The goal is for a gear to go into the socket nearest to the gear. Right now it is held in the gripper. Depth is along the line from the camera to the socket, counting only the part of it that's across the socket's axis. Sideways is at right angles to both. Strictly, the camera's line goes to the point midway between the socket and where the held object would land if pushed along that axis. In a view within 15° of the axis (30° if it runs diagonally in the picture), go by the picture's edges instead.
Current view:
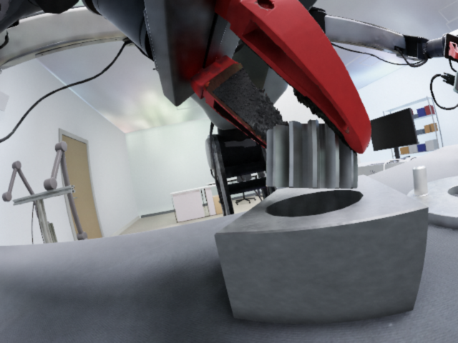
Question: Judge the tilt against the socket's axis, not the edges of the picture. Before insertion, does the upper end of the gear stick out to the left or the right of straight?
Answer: right
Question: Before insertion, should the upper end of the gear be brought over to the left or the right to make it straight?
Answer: left
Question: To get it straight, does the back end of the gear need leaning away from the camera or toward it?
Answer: Toward the camera
